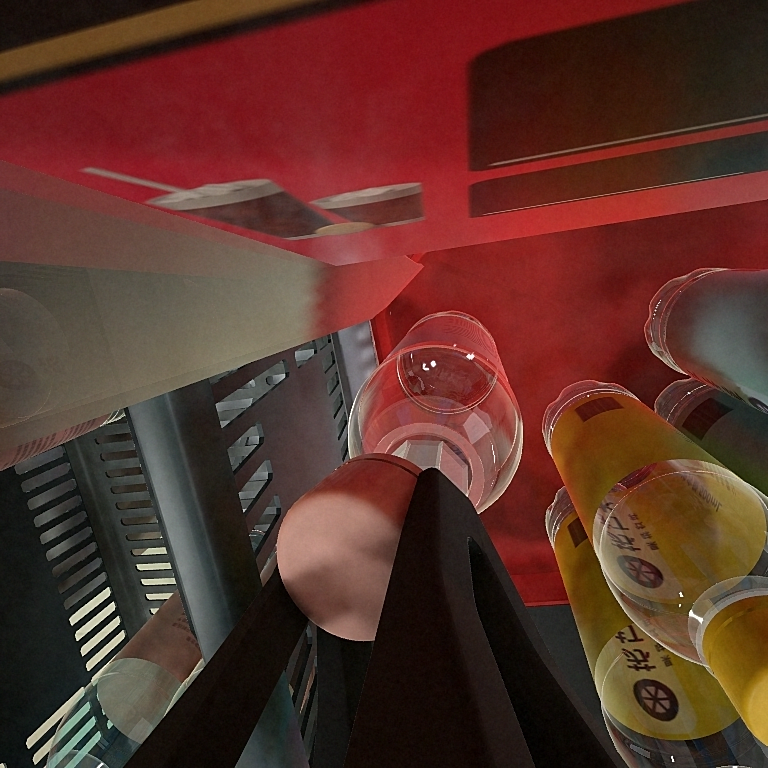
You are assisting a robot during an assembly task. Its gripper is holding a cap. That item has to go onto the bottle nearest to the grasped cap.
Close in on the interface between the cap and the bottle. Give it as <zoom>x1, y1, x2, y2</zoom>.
<zoom>240, 330, 540, 630</zoom>
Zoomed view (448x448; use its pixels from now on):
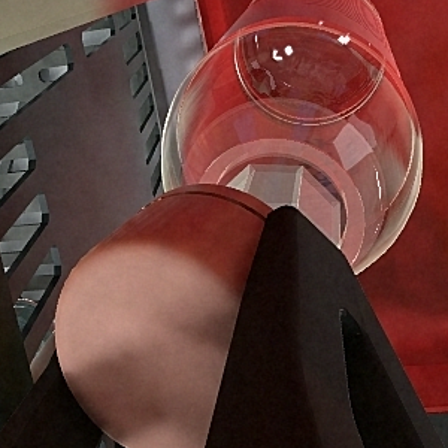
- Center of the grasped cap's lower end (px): (215, 284)
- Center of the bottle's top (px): (267, 269)
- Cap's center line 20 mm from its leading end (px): (156, 356)
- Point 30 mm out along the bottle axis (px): (244, 388)
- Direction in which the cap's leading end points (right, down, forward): [0.34, -0.17, 0.92]
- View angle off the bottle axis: 28°
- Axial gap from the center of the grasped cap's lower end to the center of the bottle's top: 13 mm
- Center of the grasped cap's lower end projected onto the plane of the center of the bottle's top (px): (227, 244)
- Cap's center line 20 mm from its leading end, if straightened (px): (187, 369)

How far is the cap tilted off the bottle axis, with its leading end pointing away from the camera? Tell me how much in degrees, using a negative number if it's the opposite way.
1

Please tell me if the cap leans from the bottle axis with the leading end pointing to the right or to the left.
Right

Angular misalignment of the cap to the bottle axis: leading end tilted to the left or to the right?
Right

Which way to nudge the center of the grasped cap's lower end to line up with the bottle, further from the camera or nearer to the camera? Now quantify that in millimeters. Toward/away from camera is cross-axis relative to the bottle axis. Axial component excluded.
Further, 2 mm

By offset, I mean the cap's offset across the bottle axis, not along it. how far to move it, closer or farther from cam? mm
farther, 2 mm
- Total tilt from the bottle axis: 11°
